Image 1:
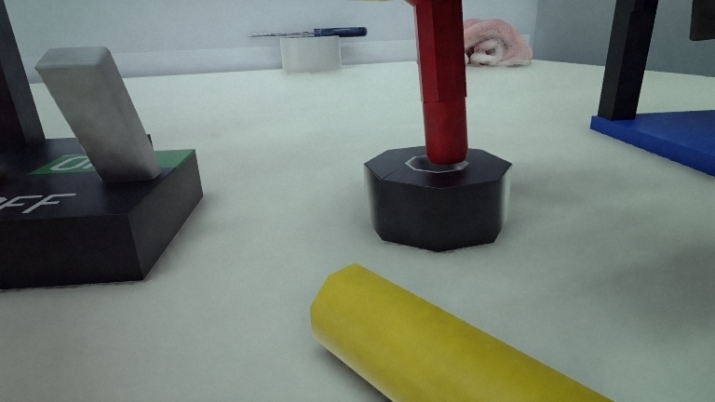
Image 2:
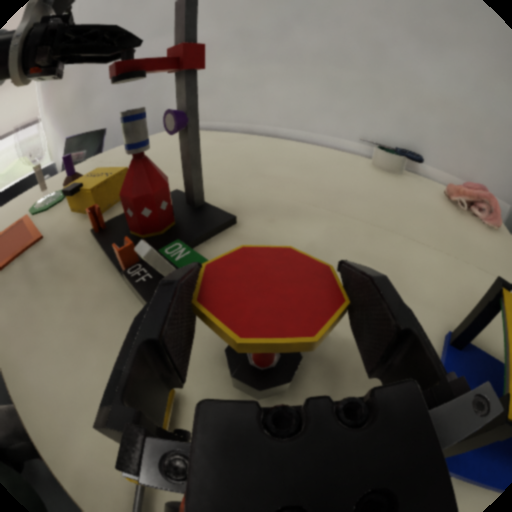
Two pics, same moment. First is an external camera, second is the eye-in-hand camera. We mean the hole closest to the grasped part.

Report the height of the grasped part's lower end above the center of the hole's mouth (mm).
1.5
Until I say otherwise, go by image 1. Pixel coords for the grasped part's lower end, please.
(447, 161)
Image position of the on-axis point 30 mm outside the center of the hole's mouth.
(439, 66)
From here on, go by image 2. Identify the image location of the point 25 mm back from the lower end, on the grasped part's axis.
(266, 334)
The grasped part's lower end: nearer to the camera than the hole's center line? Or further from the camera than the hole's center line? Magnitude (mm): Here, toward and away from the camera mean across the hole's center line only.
4.6 mm nearer
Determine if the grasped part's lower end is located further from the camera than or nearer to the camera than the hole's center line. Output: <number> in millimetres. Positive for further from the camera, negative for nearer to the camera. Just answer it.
-4.6
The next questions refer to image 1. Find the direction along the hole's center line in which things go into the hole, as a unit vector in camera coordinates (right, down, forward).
[0.03, 0.93, 0.37]
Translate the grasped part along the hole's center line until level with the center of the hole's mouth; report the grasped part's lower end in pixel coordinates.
(447, 166)
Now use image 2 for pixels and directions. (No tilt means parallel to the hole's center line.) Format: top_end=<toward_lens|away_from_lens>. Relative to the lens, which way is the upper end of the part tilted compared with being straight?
top_end=away_from_lens
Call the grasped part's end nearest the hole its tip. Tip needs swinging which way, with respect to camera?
Away from the camera.
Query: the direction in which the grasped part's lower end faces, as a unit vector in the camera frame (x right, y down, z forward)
[-0.04, 0.85, 0.53]
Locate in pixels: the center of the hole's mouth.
(263, 354)
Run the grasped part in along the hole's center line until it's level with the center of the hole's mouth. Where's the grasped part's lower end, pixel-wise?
(262, 361)
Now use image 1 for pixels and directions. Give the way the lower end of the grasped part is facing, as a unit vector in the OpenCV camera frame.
[0.12, 0.96, 0.27]
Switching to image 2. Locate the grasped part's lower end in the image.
(263, 360)
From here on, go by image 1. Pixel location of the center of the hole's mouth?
(436, 163)
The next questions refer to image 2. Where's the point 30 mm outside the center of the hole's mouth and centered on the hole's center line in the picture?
(266, 328)
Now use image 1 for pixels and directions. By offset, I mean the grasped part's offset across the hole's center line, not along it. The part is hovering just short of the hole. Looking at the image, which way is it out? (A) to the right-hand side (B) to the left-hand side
A
